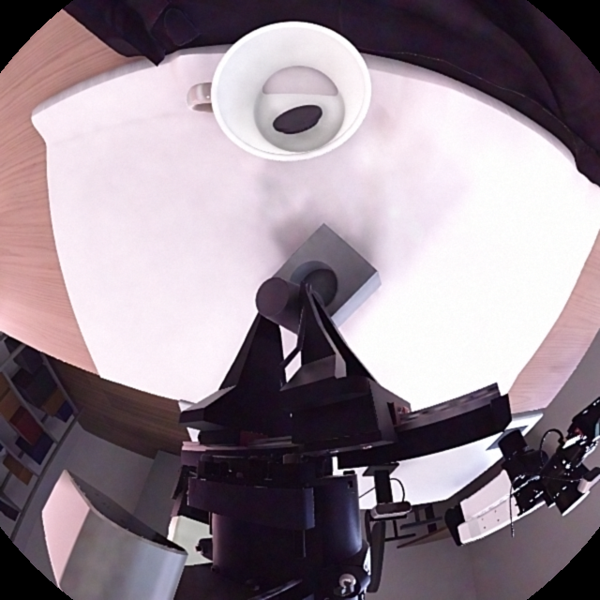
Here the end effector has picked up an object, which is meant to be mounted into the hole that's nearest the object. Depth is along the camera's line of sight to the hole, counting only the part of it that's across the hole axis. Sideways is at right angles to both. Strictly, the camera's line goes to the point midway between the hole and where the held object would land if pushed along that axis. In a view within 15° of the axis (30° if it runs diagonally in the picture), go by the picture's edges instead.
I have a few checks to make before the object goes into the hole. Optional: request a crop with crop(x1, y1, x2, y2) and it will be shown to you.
crop(200, 230, 370, 400)
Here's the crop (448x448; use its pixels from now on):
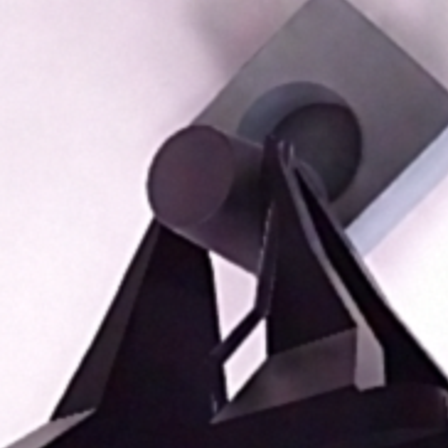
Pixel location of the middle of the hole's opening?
[295, 147]
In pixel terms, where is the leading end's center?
[272, 215]
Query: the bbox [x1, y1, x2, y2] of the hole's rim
[232, 81, 362, 215]
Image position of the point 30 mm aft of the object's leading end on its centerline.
[201, 182]
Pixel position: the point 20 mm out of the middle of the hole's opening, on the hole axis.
[267, 130]
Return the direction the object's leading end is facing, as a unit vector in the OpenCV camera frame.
[0.49, 0.26, 0.83]
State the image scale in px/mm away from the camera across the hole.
3.8
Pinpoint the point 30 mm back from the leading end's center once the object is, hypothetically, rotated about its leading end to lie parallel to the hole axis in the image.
[220, 201]
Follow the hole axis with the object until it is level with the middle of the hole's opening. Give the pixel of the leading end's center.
[280, 218]
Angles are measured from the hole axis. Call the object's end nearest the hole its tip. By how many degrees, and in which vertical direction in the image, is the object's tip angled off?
3° down
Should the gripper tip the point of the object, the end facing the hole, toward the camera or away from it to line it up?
Away from it
